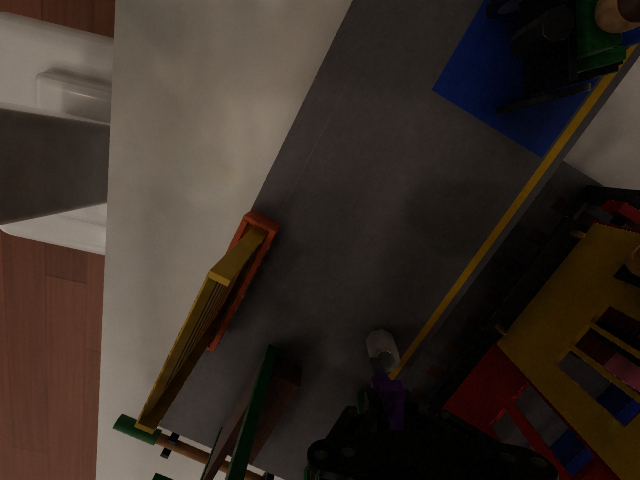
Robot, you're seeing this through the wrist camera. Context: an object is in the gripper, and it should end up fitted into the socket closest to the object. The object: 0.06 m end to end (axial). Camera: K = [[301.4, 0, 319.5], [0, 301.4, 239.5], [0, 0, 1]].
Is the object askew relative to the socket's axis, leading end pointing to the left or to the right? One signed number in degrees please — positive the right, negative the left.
-3
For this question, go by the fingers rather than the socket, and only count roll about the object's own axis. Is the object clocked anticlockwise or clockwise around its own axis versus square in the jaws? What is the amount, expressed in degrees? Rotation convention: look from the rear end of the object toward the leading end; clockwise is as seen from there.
Anticlockwise, 2°
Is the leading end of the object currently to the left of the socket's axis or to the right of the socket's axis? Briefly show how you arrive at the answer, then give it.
Leading end at (373, 360), socket at (385, 360)
Gap along the axis ≈ 7.9 mm
Pushed straight in, it lands at (372, 353)
Its miss has a component of 11.0 px to the left
Scale that way ≈ 1.33 px/mm
Offset = 11.0 / 1.33 = 8.3 mm
Answer: Left
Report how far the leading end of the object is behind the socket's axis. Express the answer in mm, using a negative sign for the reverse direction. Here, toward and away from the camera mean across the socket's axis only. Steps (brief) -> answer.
Leading end at (373, 360), socket at (385, 360)
Gap along the axis ≈ 7.9 mm
Pushed straight in, it lands at (372, 353)
Its miss has a component of 9.0 px toward the viewer
Scale that way ≈ 1.14 px/mm
Offset = 9.0 / 1.14 = 7.9 mm
Answer: -7.9
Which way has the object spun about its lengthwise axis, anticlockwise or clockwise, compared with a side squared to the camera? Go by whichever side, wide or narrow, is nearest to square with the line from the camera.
Clockwise
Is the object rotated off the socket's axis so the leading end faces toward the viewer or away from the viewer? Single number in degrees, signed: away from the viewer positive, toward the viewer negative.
7
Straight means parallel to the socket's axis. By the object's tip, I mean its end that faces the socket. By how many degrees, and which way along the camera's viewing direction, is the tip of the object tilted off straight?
7° away from the camera
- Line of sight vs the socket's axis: 38°
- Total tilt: 7°
